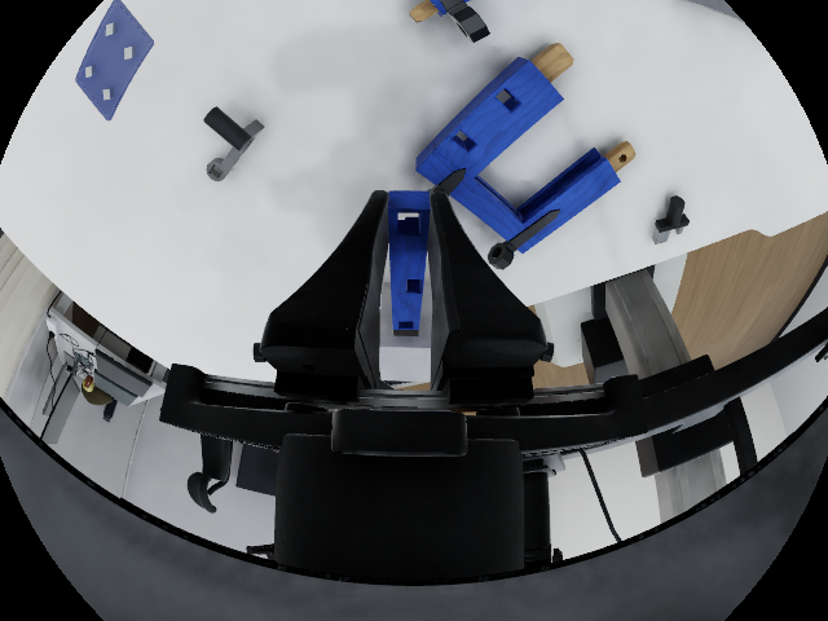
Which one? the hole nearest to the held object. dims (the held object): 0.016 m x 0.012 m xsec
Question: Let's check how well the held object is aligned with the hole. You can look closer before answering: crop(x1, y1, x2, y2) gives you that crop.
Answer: crop(340, 230, 470, 360)
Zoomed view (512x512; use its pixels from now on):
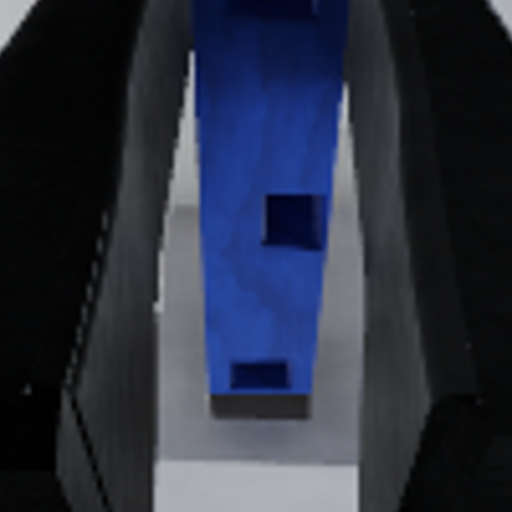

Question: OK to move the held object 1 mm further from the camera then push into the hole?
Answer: No. Tilt the held object's rear end 5.9 degrees further from the camera, pivoting on its leading end. Roll it 2.9 degrees clockwise, as seen from its rear end. Then make that move, and guide it straight in.
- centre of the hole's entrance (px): x=258, y=385
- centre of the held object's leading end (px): x=259, y=361
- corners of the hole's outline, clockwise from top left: x=208, y=351, x=311, y=354, x=310, y=420, x=203, y=417
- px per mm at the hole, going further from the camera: 5.1
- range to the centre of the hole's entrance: 19.3 cm
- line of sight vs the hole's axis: 34.8 degrees
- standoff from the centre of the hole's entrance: 7 mm
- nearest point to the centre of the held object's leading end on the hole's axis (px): x=259, y=358
